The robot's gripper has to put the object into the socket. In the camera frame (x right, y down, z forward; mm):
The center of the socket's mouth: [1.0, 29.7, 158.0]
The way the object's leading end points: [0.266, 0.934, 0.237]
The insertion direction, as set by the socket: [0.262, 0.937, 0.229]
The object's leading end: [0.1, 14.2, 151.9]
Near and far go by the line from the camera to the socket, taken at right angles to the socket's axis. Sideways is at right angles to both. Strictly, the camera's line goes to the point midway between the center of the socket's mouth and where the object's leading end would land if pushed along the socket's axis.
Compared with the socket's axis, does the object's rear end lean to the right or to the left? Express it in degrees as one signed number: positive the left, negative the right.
0
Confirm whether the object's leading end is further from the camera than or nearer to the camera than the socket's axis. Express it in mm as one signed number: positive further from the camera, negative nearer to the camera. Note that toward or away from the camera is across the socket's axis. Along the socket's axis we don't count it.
-2.6
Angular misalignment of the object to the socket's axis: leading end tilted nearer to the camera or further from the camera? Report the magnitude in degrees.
0 degrees
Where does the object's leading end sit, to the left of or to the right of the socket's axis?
Right
